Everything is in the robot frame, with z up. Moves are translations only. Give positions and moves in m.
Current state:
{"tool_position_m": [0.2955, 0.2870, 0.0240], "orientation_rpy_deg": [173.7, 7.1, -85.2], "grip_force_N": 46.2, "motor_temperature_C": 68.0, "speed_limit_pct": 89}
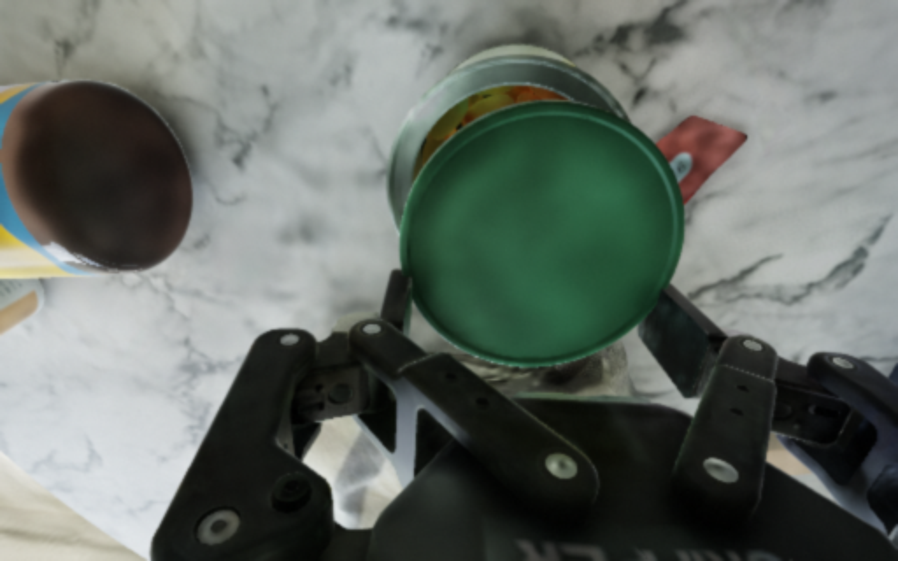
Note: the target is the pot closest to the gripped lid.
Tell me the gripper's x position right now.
0.2955 m

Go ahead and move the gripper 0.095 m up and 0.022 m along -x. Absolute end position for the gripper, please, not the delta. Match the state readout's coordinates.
[0.2735, 0.2870, 0.1190]
